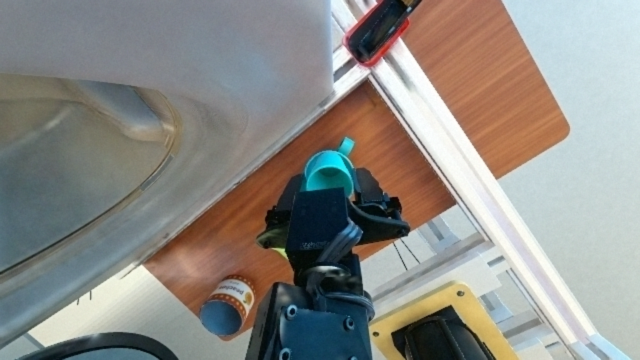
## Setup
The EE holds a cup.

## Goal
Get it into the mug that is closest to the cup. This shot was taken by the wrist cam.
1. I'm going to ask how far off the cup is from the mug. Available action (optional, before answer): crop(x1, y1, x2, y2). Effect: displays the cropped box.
crop(250, 70, 370, 190)
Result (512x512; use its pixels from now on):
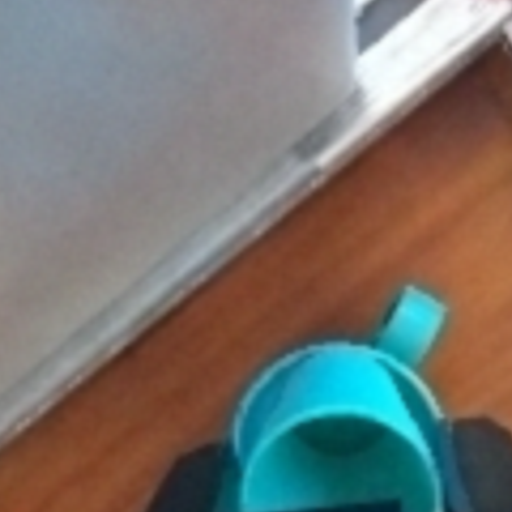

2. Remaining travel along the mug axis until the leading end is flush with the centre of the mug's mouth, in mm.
Can't tell exactly from nearly end-on: roughly 0 to 24 mm. A look from the side would help.
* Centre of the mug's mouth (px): (337, 453)
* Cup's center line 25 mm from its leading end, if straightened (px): (336, 422)

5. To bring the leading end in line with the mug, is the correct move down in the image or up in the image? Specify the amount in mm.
14.4 mm down
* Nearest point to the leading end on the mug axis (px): (336, 458)
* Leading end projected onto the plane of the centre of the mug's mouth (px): (340, 400)
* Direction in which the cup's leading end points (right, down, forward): [0.04, -0.44, 0.90]

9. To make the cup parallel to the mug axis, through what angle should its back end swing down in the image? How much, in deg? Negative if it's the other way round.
-12

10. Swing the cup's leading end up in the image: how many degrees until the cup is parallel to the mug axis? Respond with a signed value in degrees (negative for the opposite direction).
-12

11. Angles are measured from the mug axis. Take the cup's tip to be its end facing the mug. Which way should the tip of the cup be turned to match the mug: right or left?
Right

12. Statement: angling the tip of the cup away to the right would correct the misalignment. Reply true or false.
true
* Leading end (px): (340, 404)
